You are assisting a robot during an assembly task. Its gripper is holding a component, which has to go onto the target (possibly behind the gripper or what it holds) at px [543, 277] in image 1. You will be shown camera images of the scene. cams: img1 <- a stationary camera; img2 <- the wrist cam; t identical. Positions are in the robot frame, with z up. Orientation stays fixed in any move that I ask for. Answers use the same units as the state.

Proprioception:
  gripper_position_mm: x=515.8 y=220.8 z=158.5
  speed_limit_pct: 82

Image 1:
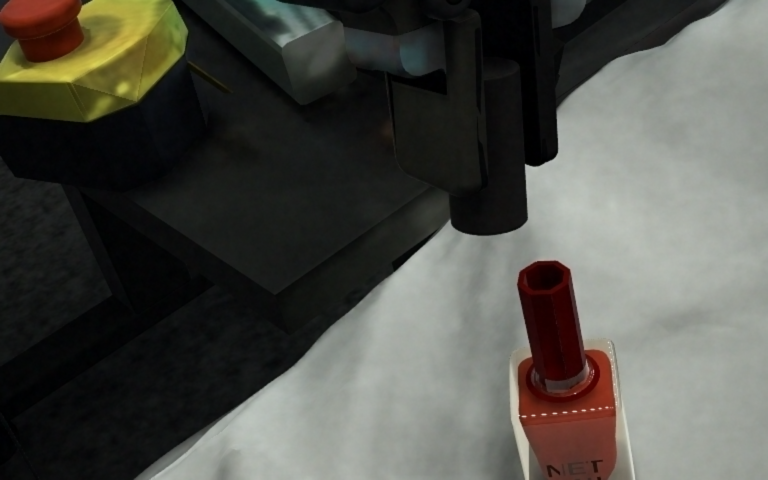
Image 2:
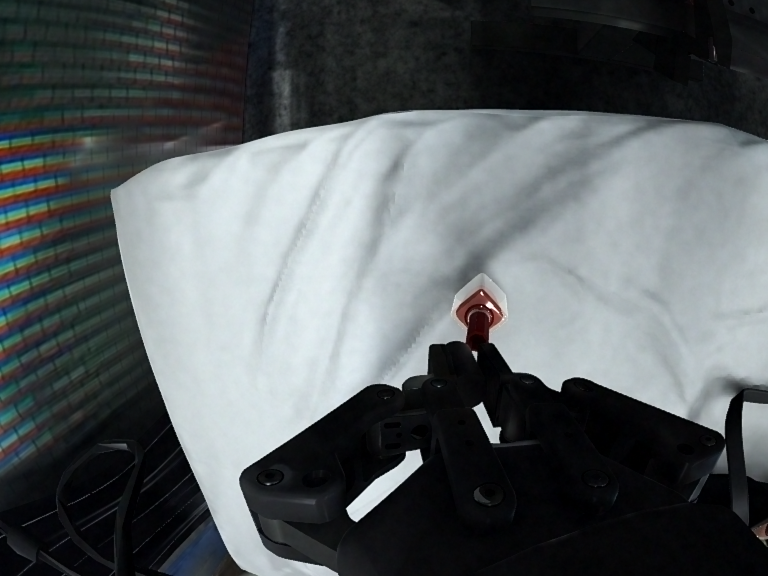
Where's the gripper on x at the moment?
515.8 mm
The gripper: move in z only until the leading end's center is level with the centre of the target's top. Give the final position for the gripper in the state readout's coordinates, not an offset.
x=515.8 y=220.8 z=136.2
